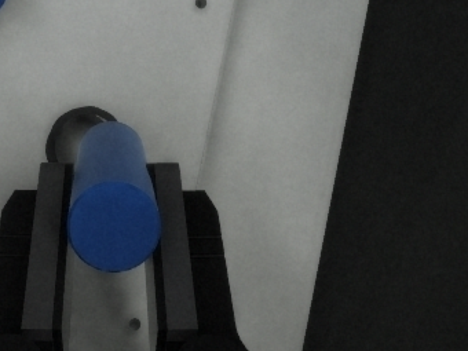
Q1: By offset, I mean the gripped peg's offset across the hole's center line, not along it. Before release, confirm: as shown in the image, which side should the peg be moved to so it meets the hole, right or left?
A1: Left

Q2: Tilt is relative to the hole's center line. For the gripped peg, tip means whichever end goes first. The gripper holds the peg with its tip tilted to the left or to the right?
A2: The tip is tilted to the right.

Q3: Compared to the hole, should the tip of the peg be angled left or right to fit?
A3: Left.

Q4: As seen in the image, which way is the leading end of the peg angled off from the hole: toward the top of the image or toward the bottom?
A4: top

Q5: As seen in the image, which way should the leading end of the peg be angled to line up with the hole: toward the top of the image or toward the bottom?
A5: bottom
